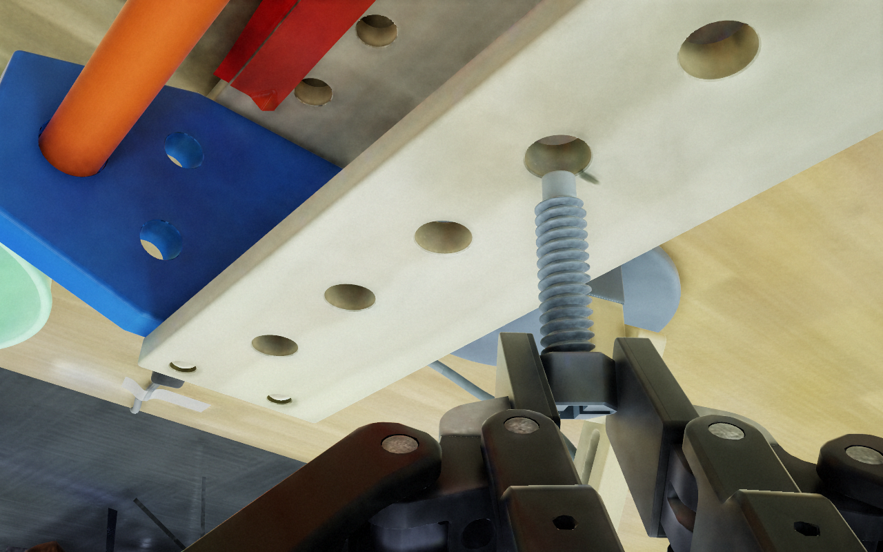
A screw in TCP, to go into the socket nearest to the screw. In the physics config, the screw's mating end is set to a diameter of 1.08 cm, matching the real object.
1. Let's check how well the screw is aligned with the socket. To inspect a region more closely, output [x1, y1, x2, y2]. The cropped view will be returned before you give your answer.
[340, 60, 630, 350]
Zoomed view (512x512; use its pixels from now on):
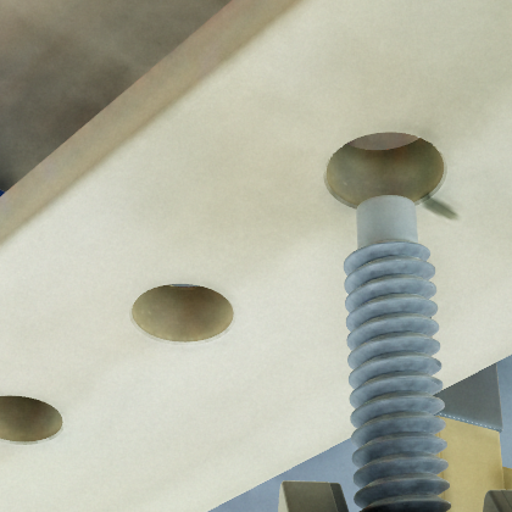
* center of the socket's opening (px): (385, 173)
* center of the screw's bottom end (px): (385, 206)
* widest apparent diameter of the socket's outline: 118 px
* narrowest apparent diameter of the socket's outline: 76 px
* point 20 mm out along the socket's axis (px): (392, 305)
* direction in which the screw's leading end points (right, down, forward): [-0.01, -0.95, 0.32]
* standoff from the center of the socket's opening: 4 mm
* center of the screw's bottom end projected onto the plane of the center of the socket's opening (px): (384, 182)
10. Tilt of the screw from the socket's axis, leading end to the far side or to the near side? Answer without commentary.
near side
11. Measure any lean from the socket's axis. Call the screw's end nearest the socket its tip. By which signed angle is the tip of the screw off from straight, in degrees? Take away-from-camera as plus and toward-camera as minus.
-14°
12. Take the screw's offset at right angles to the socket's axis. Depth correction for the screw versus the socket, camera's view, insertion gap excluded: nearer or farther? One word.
nearer
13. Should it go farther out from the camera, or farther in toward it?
Farther in toward the camera, 2 mm.
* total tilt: 14 degrees
